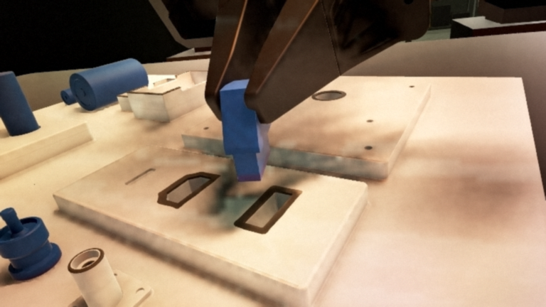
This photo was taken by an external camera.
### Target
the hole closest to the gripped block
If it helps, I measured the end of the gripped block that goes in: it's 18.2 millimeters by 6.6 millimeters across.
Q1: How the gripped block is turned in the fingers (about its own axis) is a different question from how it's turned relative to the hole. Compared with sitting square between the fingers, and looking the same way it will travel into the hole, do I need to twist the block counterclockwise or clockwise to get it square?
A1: clockwise

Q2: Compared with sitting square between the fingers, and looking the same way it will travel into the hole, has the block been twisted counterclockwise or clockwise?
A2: counterclockwise

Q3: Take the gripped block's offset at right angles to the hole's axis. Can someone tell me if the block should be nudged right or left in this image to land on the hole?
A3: It should be nudged right.

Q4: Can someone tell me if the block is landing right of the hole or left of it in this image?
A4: It's landing left of it.

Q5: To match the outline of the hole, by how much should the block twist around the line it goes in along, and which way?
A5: Clockwise, 22.9°.

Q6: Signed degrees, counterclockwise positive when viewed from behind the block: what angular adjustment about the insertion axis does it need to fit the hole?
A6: -22.9

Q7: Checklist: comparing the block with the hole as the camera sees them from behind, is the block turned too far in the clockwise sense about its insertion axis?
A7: No

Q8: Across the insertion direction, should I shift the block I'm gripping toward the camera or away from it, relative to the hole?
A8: I should shift it toward the camera.
